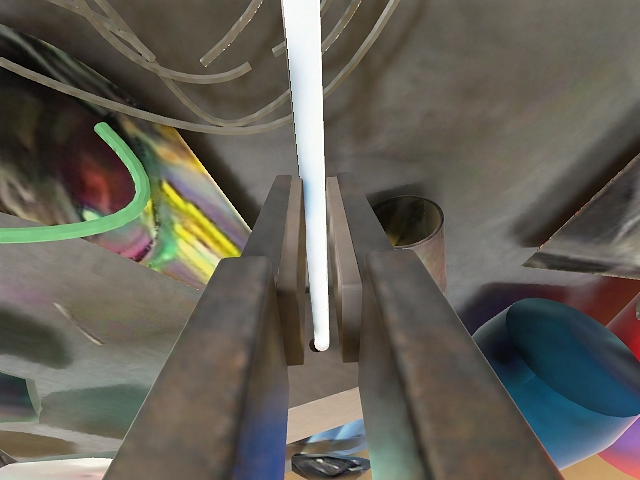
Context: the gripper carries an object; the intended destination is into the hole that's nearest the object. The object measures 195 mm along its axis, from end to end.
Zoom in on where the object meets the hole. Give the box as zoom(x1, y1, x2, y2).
zoom(240, 290, 340, 390)
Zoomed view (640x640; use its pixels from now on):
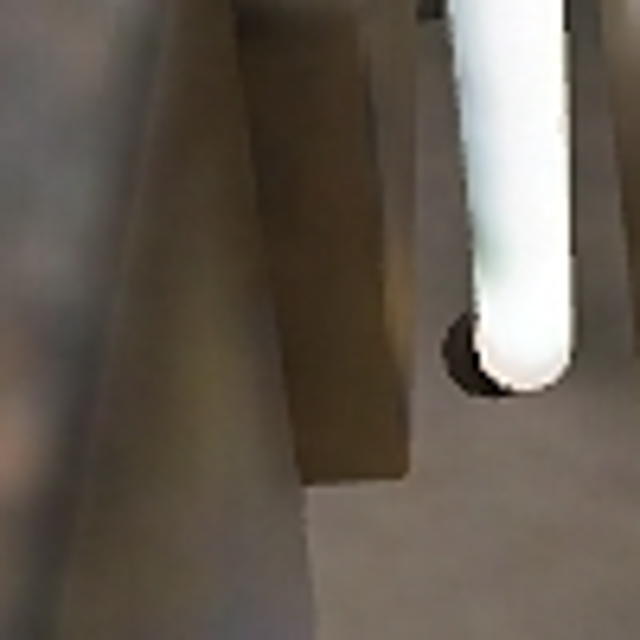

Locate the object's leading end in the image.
(525, 349)

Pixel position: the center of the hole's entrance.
(493, 350)

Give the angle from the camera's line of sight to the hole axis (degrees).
30 degrees

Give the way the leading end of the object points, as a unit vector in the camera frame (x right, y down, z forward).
[0.04, 0.73, 0.68]

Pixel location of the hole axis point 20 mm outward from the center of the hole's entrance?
(487, 215)

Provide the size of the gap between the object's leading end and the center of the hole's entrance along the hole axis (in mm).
1.0 mm

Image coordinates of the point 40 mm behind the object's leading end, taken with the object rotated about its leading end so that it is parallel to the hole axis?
(519, 50)

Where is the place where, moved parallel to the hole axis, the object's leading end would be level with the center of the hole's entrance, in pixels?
(525, 355)

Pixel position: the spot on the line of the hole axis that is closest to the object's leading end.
(492, 344)

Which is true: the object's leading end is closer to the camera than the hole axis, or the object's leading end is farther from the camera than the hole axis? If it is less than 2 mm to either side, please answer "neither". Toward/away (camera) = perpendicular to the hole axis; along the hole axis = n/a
neither

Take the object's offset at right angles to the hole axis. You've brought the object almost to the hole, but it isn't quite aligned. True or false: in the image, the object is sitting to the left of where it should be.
False

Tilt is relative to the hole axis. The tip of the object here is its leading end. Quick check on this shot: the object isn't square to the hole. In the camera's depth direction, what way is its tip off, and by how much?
Away from the camera, 2°

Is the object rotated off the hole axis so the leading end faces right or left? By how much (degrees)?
Right, 1 degree

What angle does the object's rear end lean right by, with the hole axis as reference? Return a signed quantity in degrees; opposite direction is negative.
-1
